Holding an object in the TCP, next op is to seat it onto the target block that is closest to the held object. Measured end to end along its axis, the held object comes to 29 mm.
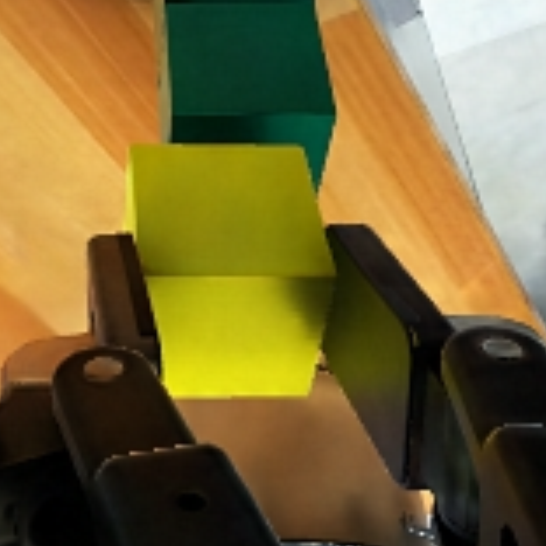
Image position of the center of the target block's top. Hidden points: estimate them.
(246,167)
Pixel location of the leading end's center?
(208,205)
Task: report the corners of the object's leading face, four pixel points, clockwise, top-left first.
(128,142), (303,143), (280,263), (121,262)
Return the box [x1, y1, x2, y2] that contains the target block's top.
[163, 113, 339, 215]
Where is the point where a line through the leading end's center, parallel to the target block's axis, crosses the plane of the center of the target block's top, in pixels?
(204,158)
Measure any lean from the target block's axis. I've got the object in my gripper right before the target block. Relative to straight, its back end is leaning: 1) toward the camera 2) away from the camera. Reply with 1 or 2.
1
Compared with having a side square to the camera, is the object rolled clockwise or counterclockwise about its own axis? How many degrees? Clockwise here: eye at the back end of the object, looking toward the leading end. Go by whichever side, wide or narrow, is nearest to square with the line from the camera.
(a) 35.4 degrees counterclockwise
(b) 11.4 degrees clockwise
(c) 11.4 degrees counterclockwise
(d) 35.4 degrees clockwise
b
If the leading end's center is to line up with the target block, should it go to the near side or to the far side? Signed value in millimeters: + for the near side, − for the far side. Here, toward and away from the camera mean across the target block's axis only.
-4
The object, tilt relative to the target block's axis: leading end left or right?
Left
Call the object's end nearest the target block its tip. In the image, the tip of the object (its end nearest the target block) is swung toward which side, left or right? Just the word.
left
